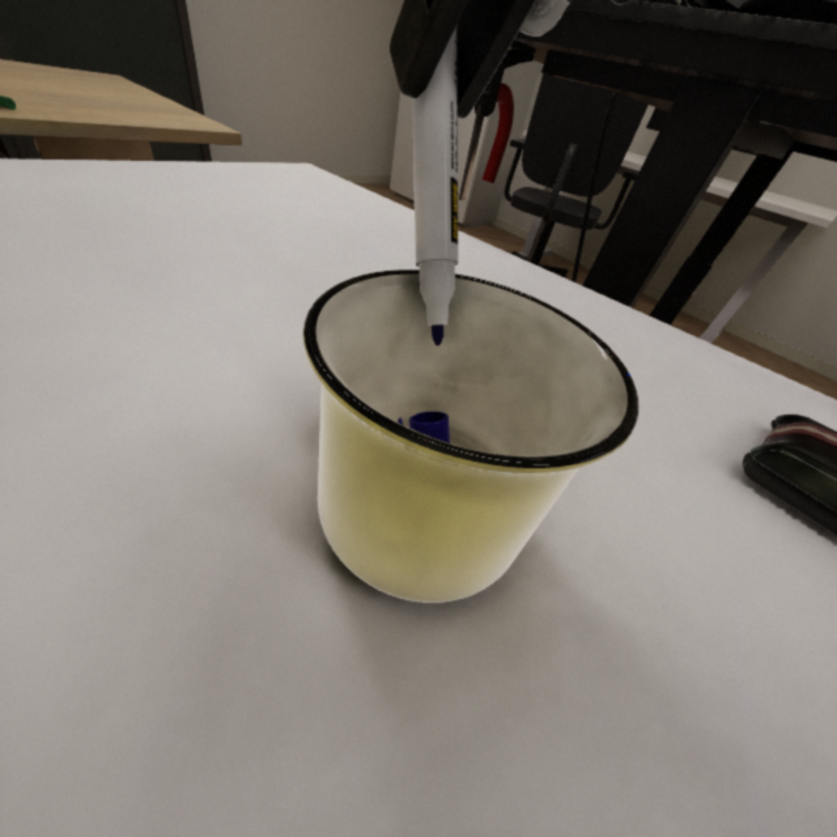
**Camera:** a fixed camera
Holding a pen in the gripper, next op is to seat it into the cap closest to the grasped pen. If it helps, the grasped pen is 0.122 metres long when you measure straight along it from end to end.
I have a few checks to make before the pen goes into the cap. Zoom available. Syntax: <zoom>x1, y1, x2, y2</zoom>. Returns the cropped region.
<zoom>320, 230, 540, 450</zoom>
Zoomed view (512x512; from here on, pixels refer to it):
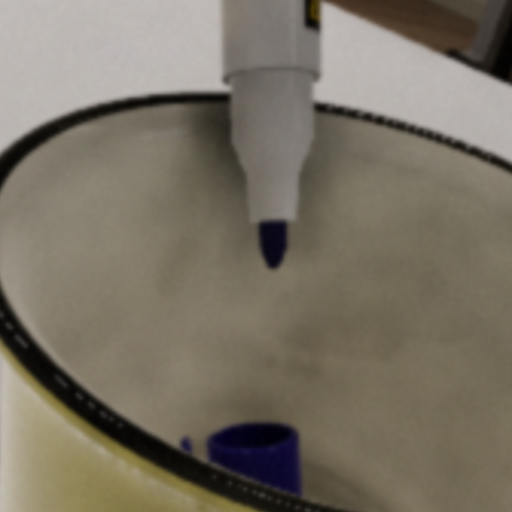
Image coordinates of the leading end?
(273, 270)
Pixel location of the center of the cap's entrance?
(252, 435)
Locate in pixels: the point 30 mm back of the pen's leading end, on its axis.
(271, 68)
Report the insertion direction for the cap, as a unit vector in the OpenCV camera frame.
[0.09, 0.95, 0.31]
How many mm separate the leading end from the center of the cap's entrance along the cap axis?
27 mm
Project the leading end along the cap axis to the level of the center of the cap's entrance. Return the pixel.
(286, 432)
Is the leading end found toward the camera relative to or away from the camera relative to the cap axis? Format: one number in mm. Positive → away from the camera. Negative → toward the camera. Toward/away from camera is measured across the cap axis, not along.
0
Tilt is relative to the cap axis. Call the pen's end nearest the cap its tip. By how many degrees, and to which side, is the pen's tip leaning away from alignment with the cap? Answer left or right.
4 degrees, left
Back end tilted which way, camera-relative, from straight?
Away from the camera.
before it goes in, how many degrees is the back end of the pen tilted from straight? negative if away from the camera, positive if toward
-8°
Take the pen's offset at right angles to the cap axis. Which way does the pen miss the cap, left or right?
right
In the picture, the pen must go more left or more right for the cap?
More left
